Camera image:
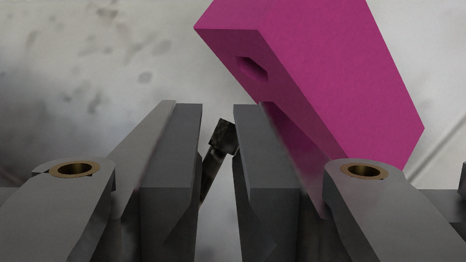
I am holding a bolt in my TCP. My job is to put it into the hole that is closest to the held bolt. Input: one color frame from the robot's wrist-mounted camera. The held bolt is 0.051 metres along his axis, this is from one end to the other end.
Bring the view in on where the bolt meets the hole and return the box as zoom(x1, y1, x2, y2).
zoom(130, 0, 370, 240)
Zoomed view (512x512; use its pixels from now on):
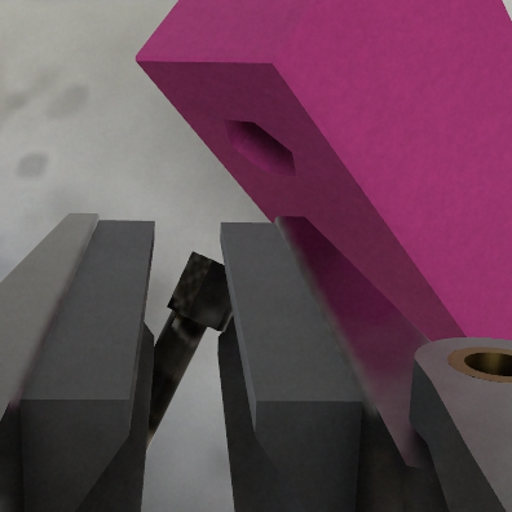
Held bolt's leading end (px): (222, 264)
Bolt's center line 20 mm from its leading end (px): (159, 395)
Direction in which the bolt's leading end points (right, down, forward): [0.43, -0.90, 0.01]
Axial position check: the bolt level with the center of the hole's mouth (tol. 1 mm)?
No
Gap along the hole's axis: 16.3 mm
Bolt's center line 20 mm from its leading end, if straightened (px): (140, 384)
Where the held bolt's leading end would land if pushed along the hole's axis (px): (283, 173)
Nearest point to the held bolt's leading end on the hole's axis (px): (196, 240)
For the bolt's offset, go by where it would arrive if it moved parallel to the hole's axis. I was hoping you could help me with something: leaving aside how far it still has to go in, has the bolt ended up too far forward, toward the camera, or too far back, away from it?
back
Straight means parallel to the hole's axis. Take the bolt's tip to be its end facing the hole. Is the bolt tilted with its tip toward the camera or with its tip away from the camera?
It's tilted 14° with its tip toward the camera.
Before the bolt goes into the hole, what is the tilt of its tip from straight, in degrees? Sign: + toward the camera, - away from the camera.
+14°
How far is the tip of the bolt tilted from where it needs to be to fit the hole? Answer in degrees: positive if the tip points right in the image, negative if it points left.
-9°
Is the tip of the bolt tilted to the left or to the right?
The tip is tilted to the left.
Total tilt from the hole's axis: 17°
